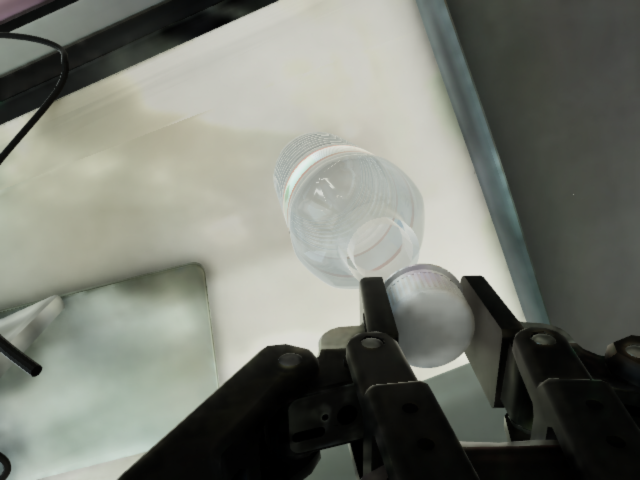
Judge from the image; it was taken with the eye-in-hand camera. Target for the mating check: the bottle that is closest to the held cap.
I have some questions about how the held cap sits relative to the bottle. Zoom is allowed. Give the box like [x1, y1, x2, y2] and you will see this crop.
[320, 180, 500, 360]
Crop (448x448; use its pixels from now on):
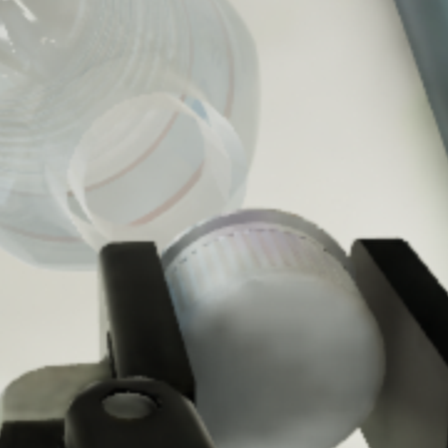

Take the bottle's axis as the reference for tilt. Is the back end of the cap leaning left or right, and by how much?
Left, 7°

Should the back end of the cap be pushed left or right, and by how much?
Right, 7°

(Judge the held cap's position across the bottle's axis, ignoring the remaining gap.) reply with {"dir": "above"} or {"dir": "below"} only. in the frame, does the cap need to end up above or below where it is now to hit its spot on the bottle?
{"dir": "above"}

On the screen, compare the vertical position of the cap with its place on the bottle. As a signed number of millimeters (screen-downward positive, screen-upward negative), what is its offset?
+6 mm

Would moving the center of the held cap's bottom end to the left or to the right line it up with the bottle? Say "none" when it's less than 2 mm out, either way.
Left

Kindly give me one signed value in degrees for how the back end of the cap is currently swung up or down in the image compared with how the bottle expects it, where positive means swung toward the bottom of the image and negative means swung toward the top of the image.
+4°

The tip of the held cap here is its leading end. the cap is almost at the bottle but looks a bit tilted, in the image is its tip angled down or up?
its tip is angled up.

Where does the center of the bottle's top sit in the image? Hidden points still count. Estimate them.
(157, 182)

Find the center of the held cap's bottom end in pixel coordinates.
(248, 309)

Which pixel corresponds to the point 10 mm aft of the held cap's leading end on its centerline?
(263, 347)

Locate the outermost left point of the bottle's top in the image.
(82, 185)

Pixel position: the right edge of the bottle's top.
(232, 179)

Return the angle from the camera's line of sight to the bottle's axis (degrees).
22 deg

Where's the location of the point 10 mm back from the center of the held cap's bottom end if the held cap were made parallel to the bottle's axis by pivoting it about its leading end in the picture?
(274, 341)

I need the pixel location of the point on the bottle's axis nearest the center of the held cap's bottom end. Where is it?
(225, 261)

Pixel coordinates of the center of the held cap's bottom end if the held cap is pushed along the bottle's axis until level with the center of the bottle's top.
(177, 223)
